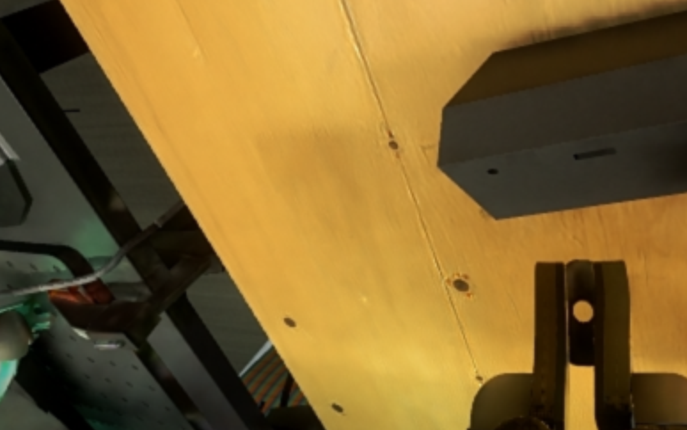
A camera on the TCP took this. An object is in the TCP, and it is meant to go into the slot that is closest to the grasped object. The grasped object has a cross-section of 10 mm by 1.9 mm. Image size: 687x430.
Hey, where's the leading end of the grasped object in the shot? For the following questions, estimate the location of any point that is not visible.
(582, 260)
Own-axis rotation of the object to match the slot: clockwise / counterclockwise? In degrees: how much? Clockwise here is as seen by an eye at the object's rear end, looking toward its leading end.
Counterclockwise, 27.0°
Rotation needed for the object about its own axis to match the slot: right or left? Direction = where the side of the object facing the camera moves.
Left
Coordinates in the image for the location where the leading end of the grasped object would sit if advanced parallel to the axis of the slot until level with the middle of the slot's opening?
(580, 153)
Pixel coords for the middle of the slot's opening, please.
(594, 154)
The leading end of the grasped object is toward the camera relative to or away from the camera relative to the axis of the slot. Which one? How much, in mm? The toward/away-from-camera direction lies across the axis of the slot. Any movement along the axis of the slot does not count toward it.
Toward, 0.7 mm
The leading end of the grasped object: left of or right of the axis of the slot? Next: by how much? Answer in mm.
Left, 3.8 mm
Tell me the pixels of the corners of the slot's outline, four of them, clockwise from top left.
(572, 154), (614, 147), (617, 153), (576, 160)
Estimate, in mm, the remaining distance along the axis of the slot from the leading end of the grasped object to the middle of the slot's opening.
30.5 mm
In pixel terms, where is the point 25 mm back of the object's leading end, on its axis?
(583, 362)
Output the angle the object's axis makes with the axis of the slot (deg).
0.4°
